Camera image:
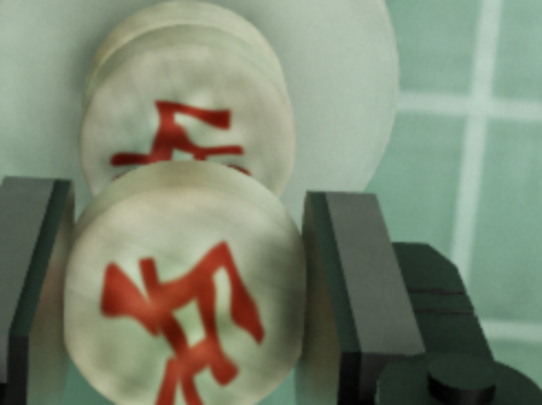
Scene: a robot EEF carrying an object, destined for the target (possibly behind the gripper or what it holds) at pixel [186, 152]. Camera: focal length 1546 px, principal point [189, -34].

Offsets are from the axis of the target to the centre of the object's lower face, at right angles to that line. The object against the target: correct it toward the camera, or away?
toward the camera
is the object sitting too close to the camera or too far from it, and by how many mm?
too far from the camera, 4.5 mm
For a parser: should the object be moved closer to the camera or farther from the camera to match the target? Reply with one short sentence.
It should be moved closer to the camera.
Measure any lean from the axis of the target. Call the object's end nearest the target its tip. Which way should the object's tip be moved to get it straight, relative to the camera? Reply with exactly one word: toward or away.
toward
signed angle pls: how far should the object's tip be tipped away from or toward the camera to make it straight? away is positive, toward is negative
-3.2°
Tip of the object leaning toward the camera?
No
